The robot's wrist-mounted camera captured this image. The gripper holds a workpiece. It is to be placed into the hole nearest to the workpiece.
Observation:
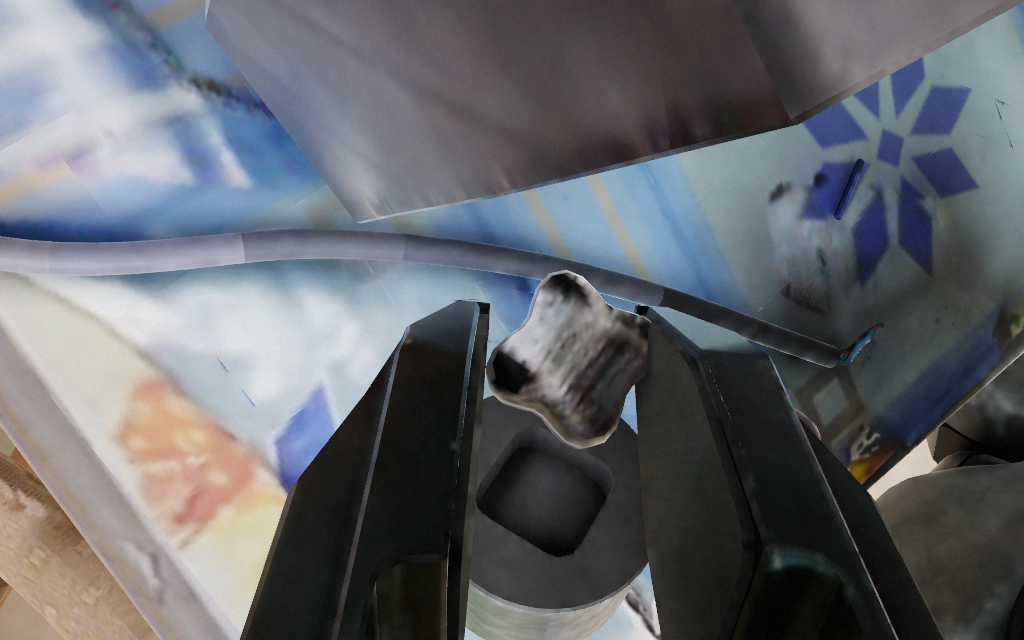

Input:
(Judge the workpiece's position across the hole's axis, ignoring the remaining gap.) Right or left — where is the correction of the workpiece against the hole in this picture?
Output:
Right

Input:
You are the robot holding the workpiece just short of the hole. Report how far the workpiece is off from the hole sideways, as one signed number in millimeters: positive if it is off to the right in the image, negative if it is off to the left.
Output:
-1.6 mm

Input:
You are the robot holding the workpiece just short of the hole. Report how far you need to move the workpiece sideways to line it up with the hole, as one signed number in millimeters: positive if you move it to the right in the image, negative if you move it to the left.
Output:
+1.6 mm

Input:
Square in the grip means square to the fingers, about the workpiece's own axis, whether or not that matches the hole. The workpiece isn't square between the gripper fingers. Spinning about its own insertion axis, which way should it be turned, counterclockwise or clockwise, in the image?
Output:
counterclockwise

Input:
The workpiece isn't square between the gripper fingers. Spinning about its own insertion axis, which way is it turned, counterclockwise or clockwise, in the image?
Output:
clockwise

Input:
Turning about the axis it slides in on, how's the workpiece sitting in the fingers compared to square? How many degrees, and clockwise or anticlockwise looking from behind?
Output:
31.3 degrees clockwise

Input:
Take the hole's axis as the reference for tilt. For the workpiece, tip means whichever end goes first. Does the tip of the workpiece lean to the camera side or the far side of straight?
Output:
It leans to the far side, by 24.8°.

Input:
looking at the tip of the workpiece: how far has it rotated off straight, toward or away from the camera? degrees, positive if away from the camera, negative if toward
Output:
+24.8°

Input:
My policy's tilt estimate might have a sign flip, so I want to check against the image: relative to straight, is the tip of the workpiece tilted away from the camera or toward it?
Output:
The tip is tilted away from the camera.

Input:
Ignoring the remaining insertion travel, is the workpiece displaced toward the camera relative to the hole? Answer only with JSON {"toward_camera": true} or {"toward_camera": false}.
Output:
{"toward_camera": false}

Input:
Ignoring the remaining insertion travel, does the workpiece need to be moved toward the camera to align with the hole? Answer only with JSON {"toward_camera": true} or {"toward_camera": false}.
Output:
{"toward_camera": true}

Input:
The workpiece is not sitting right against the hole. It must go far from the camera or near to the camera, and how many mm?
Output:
Near to the camera, by 4.7 mm.
